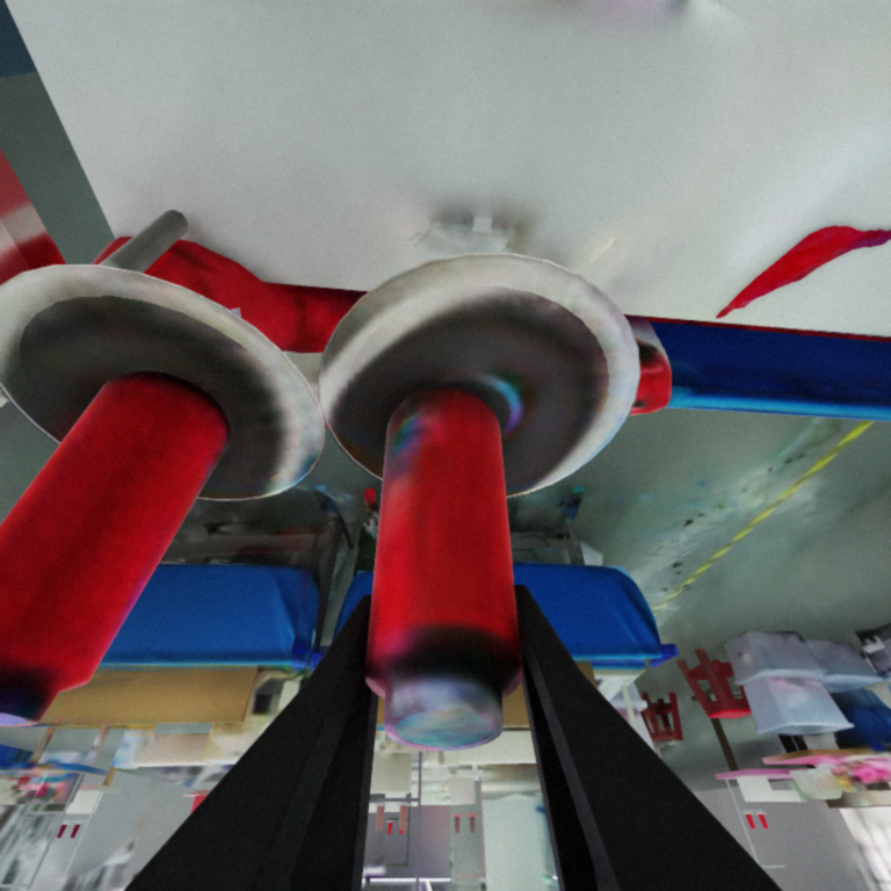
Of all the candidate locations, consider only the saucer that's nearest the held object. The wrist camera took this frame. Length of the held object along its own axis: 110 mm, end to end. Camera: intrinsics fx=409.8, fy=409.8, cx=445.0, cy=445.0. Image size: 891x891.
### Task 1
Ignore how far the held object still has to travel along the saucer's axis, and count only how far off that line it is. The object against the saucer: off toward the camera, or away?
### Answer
away
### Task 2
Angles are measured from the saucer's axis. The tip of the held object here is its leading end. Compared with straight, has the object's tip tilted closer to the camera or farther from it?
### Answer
Farther from the camera.
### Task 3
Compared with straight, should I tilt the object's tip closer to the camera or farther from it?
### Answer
Closer to the camera.
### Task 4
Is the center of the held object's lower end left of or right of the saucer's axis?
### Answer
Left
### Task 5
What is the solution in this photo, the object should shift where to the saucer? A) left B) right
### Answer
B
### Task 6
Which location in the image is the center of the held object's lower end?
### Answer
[443, 431]
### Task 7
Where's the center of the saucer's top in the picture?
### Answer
[476, 409]
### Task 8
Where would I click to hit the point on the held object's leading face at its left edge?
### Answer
[390, 434]
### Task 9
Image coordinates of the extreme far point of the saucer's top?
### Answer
[477, 500]
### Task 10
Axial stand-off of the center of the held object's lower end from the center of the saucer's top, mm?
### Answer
6.9 mm
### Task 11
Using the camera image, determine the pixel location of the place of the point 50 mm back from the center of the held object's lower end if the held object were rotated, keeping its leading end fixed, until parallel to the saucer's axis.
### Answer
[444, 534]
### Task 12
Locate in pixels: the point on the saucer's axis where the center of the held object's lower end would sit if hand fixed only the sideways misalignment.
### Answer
[477, 421]
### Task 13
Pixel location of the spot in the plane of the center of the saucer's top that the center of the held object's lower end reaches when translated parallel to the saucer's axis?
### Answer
[443, 420]
